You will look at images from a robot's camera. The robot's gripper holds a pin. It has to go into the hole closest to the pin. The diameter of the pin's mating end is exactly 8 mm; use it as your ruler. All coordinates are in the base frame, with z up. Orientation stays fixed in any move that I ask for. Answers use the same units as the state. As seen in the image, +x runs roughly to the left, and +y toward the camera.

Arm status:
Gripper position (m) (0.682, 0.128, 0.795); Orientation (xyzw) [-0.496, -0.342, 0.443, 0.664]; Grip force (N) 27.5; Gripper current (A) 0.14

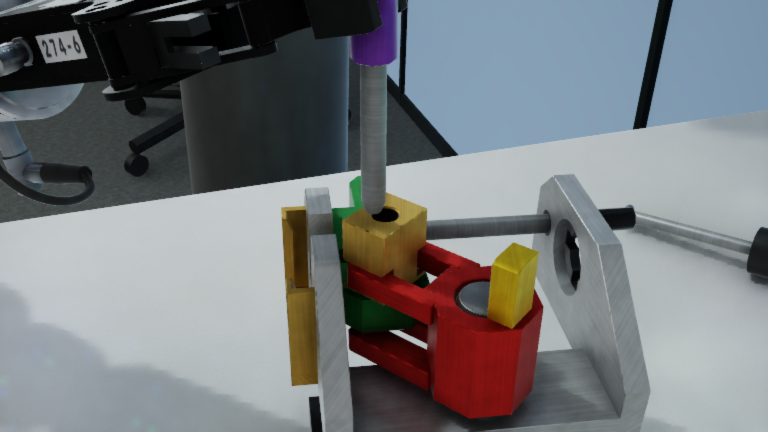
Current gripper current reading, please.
0.14 A
